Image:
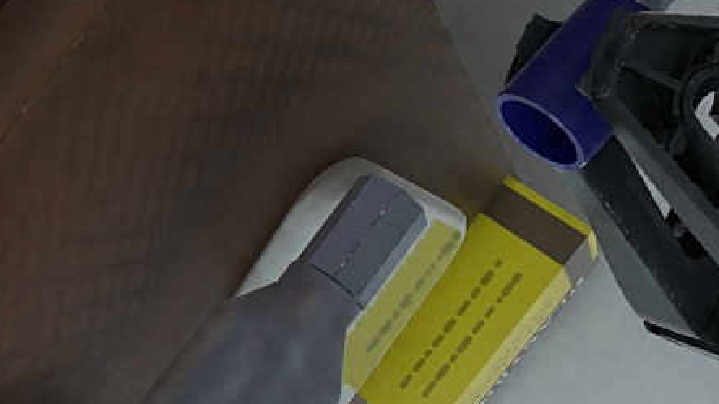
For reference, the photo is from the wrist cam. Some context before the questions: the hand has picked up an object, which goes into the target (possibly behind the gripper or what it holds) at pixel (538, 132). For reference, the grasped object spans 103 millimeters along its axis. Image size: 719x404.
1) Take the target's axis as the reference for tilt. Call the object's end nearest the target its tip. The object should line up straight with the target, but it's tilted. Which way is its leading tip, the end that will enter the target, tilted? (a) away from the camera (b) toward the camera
a
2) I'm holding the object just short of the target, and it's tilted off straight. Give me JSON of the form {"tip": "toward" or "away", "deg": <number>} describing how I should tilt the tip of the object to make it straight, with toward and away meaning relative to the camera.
{"tip": "toward", "deg": 7}
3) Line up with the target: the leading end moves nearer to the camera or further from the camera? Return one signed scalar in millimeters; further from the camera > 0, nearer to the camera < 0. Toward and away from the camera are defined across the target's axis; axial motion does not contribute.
-2
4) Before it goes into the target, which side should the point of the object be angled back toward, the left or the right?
It should be angled back toward the right.
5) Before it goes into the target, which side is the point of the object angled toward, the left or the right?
It's angled toward the left.
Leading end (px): (393, 199)
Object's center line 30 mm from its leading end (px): (286, 342)
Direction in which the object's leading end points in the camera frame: [0.60, -0.79, 0.14]
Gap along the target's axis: 24 mm
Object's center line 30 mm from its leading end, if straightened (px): (271, 331)
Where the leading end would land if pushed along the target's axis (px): (488, 96)
